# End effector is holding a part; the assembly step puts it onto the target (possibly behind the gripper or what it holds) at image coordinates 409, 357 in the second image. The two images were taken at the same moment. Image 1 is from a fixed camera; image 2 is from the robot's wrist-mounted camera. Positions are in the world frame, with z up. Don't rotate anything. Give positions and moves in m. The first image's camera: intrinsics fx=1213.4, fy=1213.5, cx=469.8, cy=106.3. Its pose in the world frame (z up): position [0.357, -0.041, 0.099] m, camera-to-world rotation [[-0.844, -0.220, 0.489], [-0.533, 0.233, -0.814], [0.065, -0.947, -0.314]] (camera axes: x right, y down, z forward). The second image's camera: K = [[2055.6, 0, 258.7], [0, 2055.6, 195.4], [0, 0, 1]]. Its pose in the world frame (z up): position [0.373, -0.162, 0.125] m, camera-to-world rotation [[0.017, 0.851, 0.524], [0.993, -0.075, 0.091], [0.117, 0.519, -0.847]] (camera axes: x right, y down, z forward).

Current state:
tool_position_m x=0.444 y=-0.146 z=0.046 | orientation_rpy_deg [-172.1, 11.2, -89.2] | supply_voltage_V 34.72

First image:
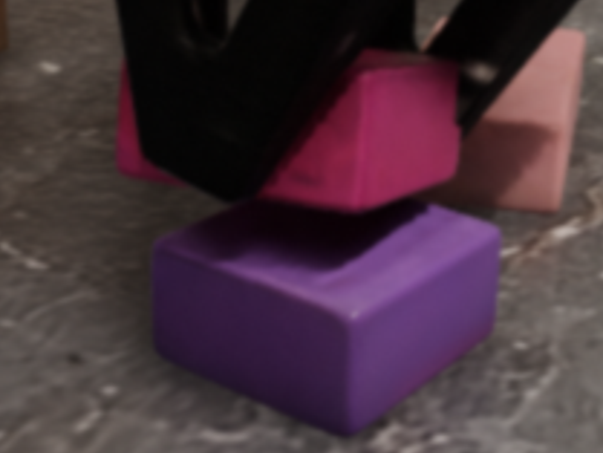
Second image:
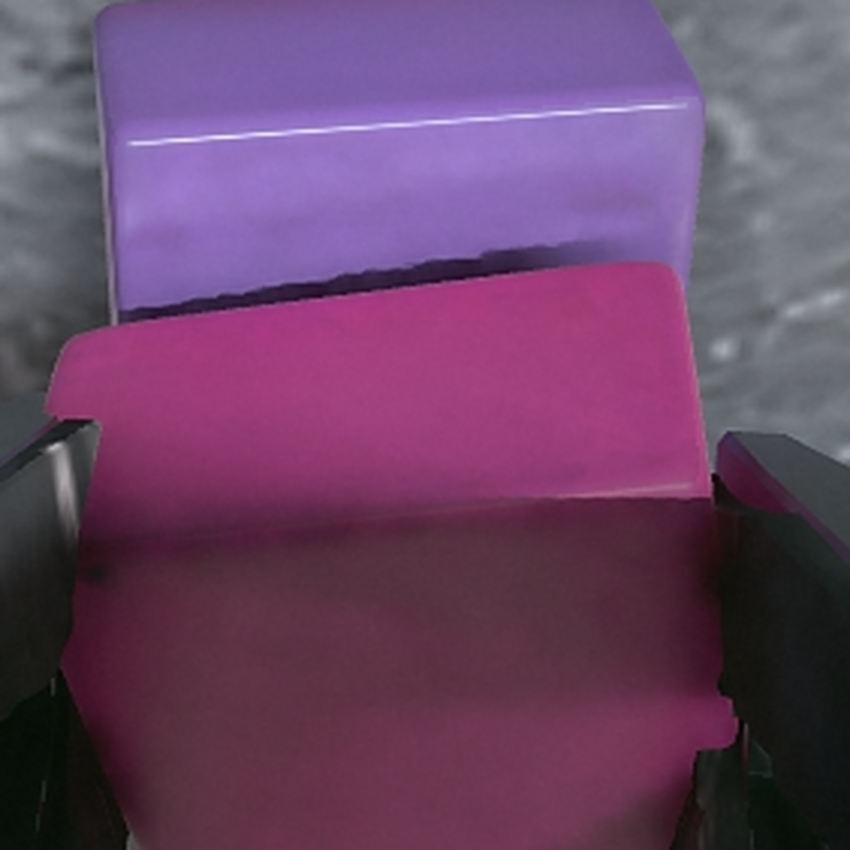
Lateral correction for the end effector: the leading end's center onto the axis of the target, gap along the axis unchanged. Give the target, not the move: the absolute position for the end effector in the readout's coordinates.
x=0.438 y=-0.146 z=0.046
